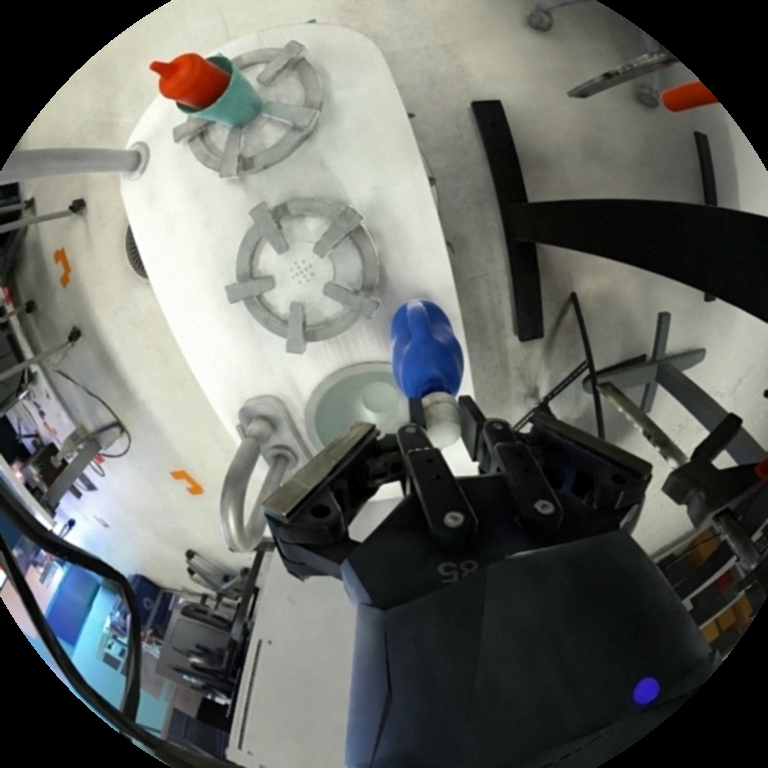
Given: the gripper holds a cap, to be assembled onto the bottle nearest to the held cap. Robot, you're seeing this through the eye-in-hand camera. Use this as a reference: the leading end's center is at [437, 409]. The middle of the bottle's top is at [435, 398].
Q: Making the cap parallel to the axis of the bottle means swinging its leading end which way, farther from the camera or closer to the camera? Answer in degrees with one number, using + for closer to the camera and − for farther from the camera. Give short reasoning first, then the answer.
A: Leading end at [437, 409]
20 mm back along its center line: [442, 430]
If it were straight, that would be at [442, 430]
The difference has a component of 0.0 px closer to the camera
At about 1.42 px/mm, that's 0.0 / 1.42 = 0.0 mm
Its back end leans asin(0.0 / 20) = 0° that way
So: 0
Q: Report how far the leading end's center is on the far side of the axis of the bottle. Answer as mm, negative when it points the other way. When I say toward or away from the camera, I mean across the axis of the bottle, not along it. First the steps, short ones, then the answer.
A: Leading end at [437, 409], bottle at [435, 398]
Gap along the axis ≈ 8.4 mm
Pushed straight on, it lands at [436, 401]
Its miss has a component of 3.0 px farther from the camera
Scale that way ≈ 1.36 px/mm
Offset = 3.0 / 1.36 = 2.2 mm
So: +2.2
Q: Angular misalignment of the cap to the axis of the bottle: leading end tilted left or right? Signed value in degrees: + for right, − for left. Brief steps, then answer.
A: Leading end at [437, 409]
20 mm back along its center line: [442, 430]
If it were straight, that would be at [442, 430]
The difference has a component of 0.4 px right
At about 1.86 px/mm, that's 0.4 / 1.86 = 0.2 mm
Its back end leans asin(0.2 / 20) = 1° that way, so its leading end points left
So: -1
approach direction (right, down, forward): [0.02, -0.50, 0.86]
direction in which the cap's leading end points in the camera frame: [0.01, -0.50, 0.87]
